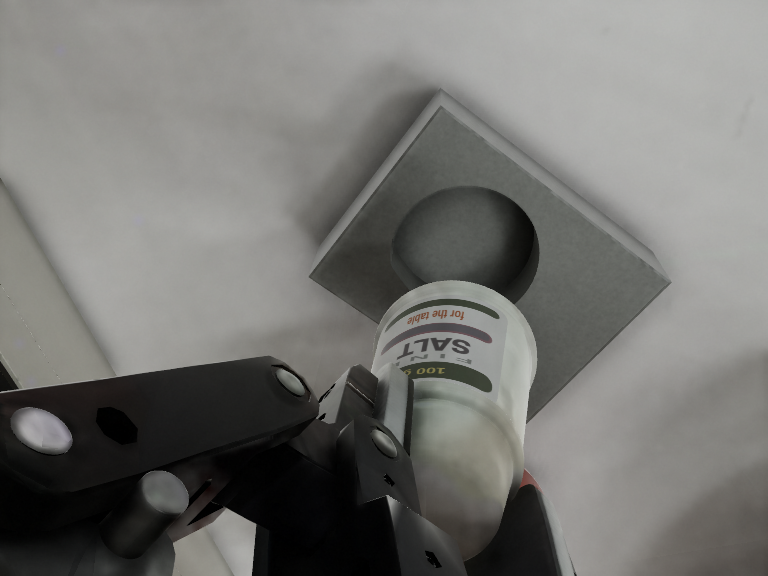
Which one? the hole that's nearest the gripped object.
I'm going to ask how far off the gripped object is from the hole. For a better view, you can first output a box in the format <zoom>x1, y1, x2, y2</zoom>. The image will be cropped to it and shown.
<zoom>170, 106, 640, 576</zoom>
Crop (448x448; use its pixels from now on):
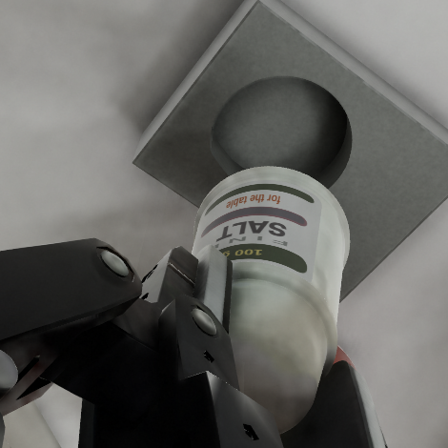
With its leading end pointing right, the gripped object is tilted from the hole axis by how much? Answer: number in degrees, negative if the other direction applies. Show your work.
Leading end at [271, 235]
50 mm back along its center line: [254, 340]
If it were straight, that would be at [275, 346]
The difference has a component of 20.4 px left
At about 4.38 px/mm, that's 20.4 / 4.38 = 4.7 mm
Its back end leans asin(4.7 / 50) = 5° that way, so its leading end points right
=> 5
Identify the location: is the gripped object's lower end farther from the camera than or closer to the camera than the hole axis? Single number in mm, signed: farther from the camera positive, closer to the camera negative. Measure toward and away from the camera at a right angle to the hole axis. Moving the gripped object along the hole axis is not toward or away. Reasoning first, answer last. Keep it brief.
Leading end at [271, 235], hole at [280, 143]
Gap along the axis ≈ 33.3 mm
Pushed straight in, it lands at [269, 184]
Its miss has a component of 39.8 px farther from the camera
Scale that way ≈ 2.78 px/mm
Offset = 39.8 / 2.78 = 14.3 mm
=> 14.3
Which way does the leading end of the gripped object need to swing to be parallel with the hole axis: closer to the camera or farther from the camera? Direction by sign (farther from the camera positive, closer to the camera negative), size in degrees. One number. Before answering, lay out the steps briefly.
Leading end at [271, 235]
50 mm back along its center line: [254, 340]
If it were straight, that would be at [275, 346]
The difference has a component of 5.7 px closer to the camera
At about 3.51 px/mm, that's 5.7 / 3.51 = 1.6 mm
Its back end leans asin(1.6 / 50) = 2° that way, so its leading end points farther from the camera
=> -2
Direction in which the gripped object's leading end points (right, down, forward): [0.16, -0.41, 0.90]
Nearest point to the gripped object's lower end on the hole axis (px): [284, 190]
